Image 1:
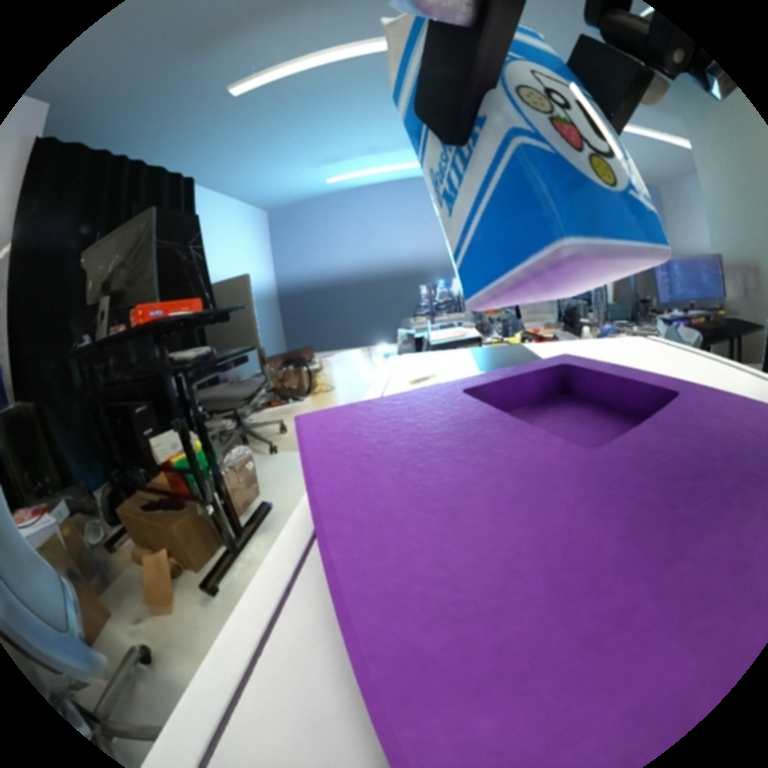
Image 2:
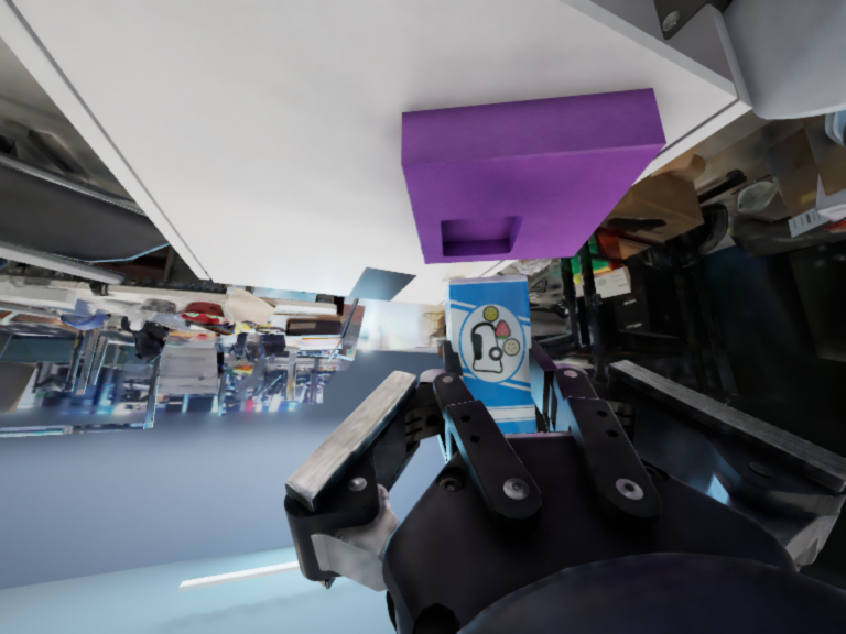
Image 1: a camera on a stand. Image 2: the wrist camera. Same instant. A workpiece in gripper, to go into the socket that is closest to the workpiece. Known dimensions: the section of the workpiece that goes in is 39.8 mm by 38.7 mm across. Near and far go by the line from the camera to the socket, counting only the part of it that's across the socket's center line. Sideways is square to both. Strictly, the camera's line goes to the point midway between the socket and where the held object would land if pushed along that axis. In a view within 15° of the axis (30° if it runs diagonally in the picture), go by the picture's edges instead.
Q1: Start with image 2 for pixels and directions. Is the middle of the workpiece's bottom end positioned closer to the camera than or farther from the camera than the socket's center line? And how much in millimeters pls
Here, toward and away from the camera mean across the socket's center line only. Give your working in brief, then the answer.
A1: Image 2: leading end at (481, 280), socket at (478, 238)
Image 1: leading end at (571, 284), socket at (573, 391)
Let g be the gap along the axis, d the offset away from image 2's camera, and s the offset to the right in image 2
s ≈ -0.1 mm
In image 2 it looks 22.1 mm out along the axis: 0.88 g + 0.47 d = 22.1
In image 1 it looks -0.2 mm across the axis (right is positive): -0.84 d - 0.54 s = -0.2
Solving: g = 25.0 mm, d = 0.3 mm
So: 0.3 mm farther

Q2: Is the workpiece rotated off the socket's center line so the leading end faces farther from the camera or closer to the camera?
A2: Closer

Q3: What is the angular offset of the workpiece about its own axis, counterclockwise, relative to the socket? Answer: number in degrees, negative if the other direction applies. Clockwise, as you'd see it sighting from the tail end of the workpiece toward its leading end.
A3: -5

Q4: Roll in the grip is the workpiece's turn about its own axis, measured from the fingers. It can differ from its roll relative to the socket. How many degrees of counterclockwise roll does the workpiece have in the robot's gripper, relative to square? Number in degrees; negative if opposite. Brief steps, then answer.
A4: Across its leading end, its midline runs from (446, 282) to (515, 278)
Square in the fingers, that would run from (446, 282) to (516, 278)
So it's rolled about 1° clockwise
So: -1
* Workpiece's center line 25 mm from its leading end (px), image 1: (535, 188)
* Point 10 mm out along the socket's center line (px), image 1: (574, 350)
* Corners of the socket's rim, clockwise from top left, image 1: (456, 390), (563, 362), (683, 392), (592, 453)
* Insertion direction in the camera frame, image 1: [0.13, 0.96, 0.26]
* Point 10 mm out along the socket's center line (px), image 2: (479, 255)
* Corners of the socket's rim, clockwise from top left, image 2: (439, 220), (525, 214), (510, 253), (442, 257)
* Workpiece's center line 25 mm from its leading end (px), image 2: (483, 326)
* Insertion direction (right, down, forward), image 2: [-0.01, -0.97, 0.25]
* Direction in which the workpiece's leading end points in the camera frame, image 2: [-0.06, -1.00, -0.01]
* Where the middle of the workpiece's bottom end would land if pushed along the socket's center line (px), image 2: (478, 239)
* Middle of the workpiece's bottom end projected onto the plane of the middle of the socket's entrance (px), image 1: (573, 391)
